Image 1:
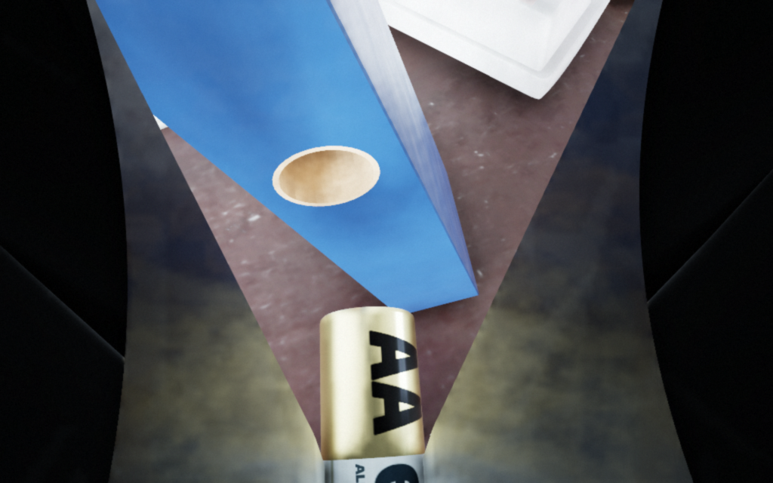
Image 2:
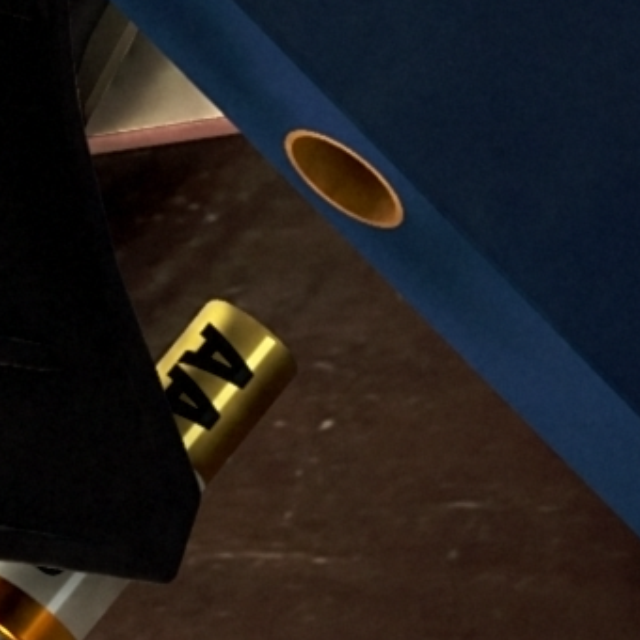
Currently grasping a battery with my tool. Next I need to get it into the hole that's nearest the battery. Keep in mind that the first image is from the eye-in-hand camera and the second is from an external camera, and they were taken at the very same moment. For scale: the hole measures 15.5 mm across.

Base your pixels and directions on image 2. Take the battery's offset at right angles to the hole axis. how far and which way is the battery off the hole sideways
3 mm right

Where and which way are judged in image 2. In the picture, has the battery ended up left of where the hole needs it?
No

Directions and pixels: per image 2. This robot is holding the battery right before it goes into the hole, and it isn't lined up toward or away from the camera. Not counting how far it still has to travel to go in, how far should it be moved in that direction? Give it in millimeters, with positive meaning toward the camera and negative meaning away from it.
-1 mm

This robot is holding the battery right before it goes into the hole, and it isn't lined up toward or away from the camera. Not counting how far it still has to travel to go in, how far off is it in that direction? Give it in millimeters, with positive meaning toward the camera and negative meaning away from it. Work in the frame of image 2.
+1 mm

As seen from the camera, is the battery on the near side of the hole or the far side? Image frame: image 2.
near

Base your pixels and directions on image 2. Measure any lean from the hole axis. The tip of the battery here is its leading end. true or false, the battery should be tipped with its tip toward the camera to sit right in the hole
false

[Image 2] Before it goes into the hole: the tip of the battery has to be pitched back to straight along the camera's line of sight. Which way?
Away from the lens
